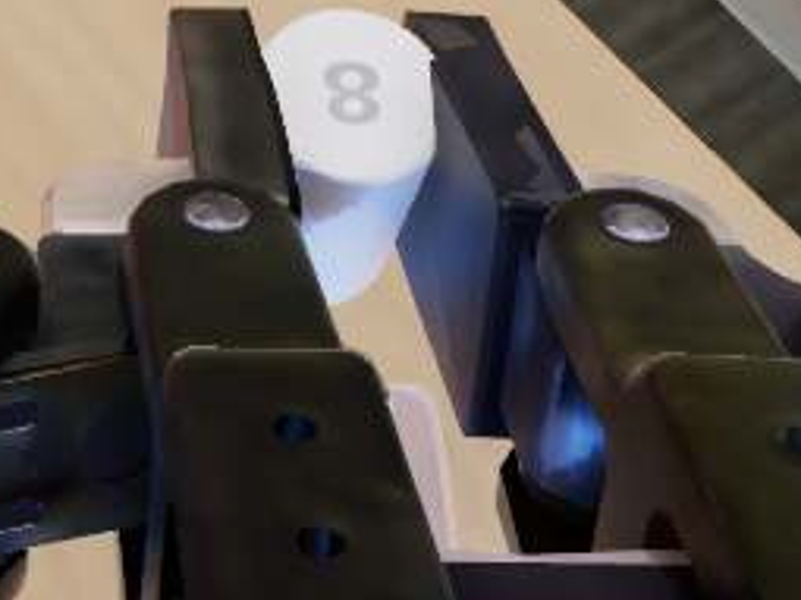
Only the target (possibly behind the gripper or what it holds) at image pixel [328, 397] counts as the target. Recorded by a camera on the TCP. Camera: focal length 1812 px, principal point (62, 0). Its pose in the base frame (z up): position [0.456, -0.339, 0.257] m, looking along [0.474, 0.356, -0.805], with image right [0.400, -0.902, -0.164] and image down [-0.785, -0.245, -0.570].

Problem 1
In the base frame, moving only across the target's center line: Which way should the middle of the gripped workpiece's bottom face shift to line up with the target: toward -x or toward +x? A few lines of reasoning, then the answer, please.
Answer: Move to the right ≈ 0.6 mm, along [0.43, -0.90, 0.00]
Move away from the viewer ≈ -4.9 mm, along [0.90, 0.43, 0.00]
x: 0.6 × 0.43 + -4.9 × 0.9 = -4.2 mm
=> -x
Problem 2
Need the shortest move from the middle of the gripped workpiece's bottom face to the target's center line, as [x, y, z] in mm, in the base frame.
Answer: [-4.2, -2.7, 0.0]
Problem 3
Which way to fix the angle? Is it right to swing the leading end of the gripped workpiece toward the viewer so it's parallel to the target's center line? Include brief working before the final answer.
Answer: Leading end at (302, 222)
20 mm back along its center line: (336, 132)
If it were straight, that would be at (289, 117)
The difference has a component of 17.3 px toward the viewer
At about 9.67 px/mm, that's 17.3 / 9.67 = 1.8 mm
Its top leans asin(1.8 / 20) = 5° that way, so its leading end points away from the viewer
=> yes
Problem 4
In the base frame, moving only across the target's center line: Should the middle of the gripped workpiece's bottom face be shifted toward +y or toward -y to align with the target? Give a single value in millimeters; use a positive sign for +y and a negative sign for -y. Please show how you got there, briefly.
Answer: Move to the right ≈ 0.6 mm, along [0.43, -0.90, 0.00]
Move away from the viewer ≈ -4.9 mm, along [0.90, 0.43, 0.00]
y: 0.6 × -0.9 + -4.9 × 0.43 = -2.6 mm
=> -2.6
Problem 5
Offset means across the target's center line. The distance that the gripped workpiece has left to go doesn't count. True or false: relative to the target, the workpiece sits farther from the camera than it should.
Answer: True
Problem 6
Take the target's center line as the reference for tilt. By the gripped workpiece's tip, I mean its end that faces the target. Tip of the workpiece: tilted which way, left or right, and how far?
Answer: 12° to the left
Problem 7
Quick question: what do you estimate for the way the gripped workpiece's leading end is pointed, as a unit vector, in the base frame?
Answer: [-0.01, 0.22, -0.98]
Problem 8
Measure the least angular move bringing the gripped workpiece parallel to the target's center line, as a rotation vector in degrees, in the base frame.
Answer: [-13, 0, 0]
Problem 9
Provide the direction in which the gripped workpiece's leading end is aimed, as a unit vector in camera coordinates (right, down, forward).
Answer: [-0.04, 0.51, 0.86]
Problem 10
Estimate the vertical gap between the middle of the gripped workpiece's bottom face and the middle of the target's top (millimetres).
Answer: 31.9
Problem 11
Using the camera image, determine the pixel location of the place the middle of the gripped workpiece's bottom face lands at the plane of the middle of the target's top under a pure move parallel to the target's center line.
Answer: (318, 356)
